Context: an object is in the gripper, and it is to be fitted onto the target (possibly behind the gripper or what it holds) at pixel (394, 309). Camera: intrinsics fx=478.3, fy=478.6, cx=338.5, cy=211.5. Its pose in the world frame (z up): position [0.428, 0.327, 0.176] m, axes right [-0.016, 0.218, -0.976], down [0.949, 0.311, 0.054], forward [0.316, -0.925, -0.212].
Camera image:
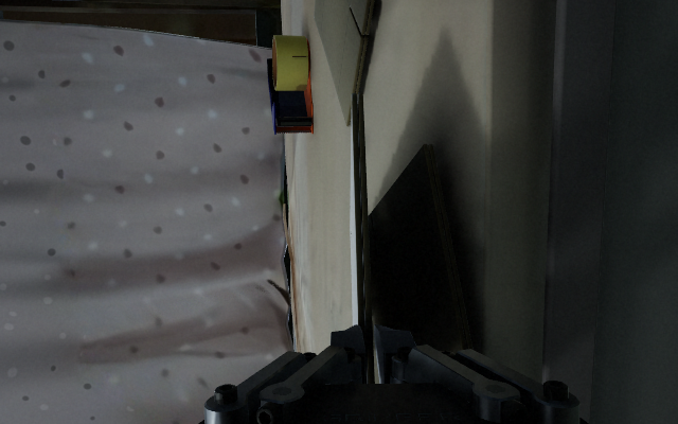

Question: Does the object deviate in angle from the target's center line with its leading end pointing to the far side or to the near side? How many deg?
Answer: 12 degrees to the near side

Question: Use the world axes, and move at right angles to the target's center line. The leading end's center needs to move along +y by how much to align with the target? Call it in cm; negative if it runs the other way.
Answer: -2.30

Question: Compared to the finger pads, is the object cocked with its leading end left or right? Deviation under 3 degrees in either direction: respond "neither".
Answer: right

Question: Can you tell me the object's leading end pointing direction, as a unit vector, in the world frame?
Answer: [-0.04, 0.22, -0.97]

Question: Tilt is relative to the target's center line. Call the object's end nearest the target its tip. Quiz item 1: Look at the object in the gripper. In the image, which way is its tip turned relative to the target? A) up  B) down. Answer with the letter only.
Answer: B

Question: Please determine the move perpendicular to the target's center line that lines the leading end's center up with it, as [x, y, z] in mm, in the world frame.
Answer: [30.5, -23.0, 0.0]

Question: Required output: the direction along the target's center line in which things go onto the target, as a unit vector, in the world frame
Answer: [0.00, 0.00, -1.00]

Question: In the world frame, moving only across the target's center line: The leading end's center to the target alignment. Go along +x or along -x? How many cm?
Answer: 3.05 cm +x

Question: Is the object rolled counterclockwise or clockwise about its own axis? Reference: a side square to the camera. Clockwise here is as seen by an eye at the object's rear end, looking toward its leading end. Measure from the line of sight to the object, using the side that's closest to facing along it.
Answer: counterclockwise

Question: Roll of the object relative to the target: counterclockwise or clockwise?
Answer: counterclockwise

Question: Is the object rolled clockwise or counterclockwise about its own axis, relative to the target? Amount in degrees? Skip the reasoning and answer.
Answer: 6 degrees counterclockwise

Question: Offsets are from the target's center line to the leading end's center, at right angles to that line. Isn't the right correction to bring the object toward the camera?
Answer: No

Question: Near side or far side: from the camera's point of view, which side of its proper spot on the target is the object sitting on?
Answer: Near side

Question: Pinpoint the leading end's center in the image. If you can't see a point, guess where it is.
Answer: (363, 291)

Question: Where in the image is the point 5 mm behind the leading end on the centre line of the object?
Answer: (356, 291)

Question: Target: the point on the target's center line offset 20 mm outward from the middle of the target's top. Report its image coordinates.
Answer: (369, 311)

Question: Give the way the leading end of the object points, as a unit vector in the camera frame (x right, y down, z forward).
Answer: [1.00, -0.02, -0.01]

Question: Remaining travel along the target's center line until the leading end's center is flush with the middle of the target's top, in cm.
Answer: 3.23 cm

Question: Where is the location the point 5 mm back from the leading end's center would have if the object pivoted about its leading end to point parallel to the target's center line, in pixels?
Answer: (356, 291)
